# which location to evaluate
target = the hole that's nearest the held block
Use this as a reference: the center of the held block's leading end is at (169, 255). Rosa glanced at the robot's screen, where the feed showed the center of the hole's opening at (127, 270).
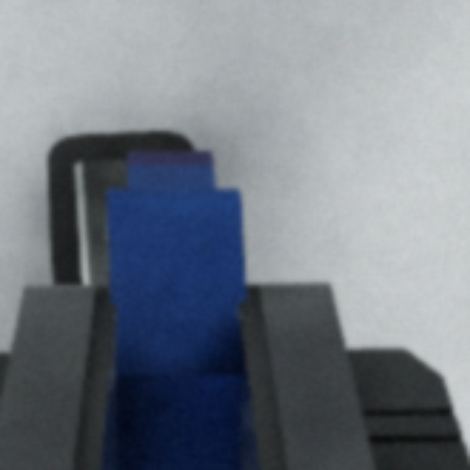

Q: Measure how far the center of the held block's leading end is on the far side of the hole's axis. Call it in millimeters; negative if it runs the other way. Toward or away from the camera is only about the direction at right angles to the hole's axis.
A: -4.1

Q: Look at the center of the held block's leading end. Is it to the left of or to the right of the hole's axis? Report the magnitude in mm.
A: right, 3.4 mm

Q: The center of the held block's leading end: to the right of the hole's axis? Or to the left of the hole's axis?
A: right

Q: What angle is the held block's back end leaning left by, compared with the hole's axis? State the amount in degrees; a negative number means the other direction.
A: -1
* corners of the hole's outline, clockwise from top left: (73, 161), (169, 157), (178, 374), (87, 377)
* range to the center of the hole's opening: 18.0 cm
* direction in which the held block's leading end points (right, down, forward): [-0.02, -0.50, 0.87]
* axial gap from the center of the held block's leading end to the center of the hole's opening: 5.5 mm
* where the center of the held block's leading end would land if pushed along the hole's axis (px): (168, 224)
